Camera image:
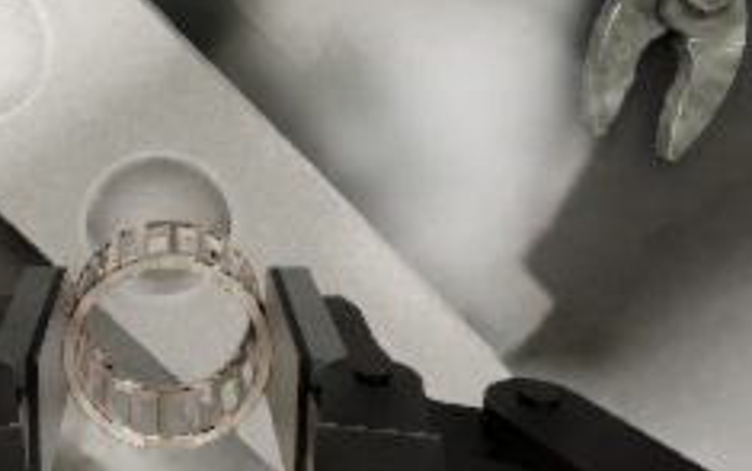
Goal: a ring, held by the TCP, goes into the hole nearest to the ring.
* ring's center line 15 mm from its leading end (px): [167, 347]
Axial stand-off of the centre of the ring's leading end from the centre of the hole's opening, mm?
Hard to tell from this far: roughly 74 to 99 mm. A closer look would settle it.
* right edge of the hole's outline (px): [231, 231]
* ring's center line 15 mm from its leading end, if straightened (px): [166, 347]
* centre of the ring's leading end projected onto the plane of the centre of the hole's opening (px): [172, 188]
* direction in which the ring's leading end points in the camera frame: [-0.02, -0.22, 0.98]
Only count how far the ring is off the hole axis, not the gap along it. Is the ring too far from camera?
No
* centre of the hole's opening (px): [158, 227]
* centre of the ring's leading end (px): [167, 310]
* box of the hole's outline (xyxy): [86, 157, 231, 295]
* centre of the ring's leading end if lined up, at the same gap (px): [148, 365]
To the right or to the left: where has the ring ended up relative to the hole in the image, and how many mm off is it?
To the right, 2.8 mm
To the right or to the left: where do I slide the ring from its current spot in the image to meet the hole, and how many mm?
To the left, 2.8 mm
